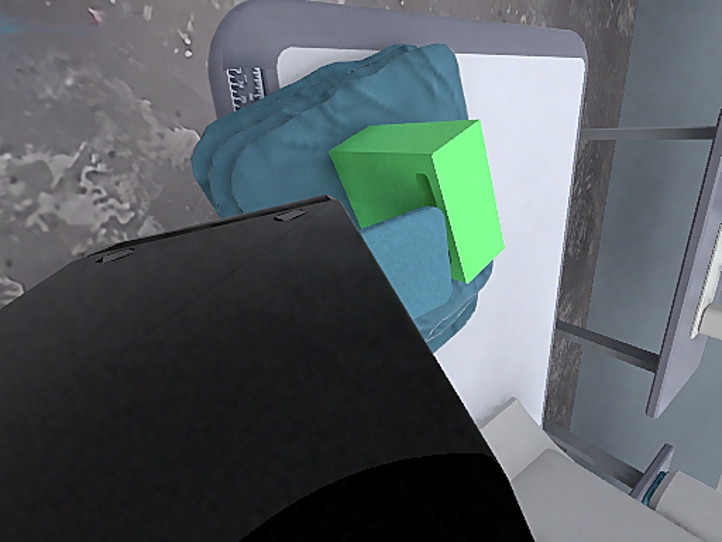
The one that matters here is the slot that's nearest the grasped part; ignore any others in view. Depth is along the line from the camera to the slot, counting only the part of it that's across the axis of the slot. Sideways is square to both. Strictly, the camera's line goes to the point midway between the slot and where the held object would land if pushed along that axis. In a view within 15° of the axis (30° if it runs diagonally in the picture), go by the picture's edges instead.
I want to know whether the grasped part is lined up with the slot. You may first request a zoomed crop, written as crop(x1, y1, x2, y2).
crop(340, 110, 550, 320)
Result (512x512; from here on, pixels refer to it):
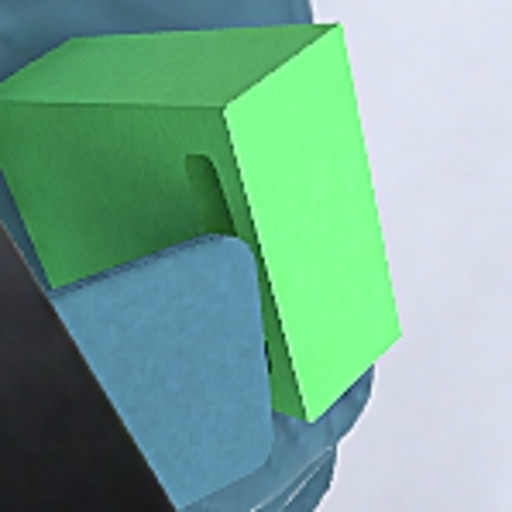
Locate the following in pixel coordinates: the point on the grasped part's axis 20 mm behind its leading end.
x=185, y=378
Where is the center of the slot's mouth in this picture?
x=231, y=270
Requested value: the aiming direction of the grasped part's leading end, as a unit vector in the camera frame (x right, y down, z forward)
[0.86, -0.35, 0.38]
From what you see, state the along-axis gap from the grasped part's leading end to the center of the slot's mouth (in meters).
0.0089
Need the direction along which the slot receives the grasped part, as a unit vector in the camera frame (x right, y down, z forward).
[0.72, -0.59, 0.37]
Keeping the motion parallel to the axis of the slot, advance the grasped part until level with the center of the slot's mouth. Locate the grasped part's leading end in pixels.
x=279, y=326
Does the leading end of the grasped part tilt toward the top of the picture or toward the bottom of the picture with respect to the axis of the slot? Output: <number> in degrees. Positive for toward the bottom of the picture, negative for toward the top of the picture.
15
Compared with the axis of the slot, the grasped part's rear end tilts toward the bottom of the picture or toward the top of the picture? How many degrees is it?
15° up
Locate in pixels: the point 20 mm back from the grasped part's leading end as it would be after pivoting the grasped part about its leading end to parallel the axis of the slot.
x=197, y=399
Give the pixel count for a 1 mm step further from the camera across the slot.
2.5
